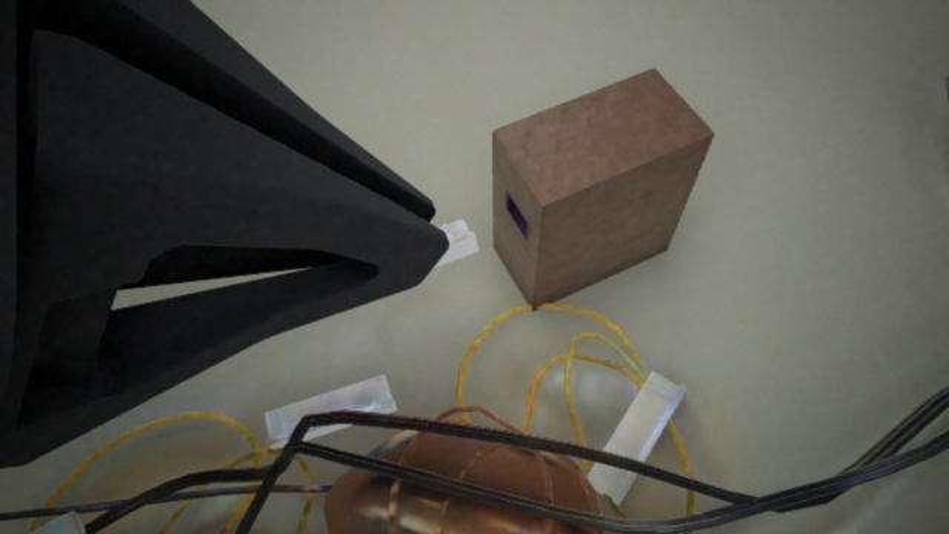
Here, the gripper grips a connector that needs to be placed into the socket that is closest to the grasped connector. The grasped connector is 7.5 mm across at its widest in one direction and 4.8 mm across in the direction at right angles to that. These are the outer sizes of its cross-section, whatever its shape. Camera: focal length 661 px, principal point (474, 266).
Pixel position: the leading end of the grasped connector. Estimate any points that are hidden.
(472, 233)
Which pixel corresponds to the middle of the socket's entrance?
(516, 215)
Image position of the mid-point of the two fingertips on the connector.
(426, 243)
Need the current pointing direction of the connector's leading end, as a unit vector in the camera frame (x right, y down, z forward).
[0.93, -0.35, 0.10]
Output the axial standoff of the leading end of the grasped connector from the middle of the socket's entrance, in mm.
10.5 mm
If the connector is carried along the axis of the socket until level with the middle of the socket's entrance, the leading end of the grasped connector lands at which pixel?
(516, 214)
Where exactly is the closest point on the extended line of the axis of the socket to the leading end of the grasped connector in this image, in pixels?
(473, 234)
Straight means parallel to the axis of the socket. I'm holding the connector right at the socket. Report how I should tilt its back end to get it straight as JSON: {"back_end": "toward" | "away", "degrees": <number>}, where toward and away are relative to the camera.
{"back_end": "toward", "degrees": 6}
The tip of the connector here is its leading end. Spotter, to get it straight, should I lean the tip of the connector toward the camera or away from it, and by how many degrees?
Away from the camera, 6°
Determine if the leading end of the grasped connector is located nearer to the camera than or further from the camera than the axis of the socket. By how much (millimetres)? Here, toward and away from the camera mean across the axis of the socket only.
Further, 0.3 mm
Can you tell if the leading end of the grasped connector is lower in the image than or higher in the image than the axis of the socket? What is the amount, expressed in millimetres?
Higher, 0.3 mm
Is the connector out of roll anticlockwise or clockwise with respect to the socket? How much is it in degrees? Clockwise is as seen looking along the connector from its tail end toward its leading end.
Anticlockwise, 18°
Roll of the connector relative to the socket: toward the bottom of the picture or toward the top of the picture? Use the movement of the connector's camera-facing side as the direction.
Up
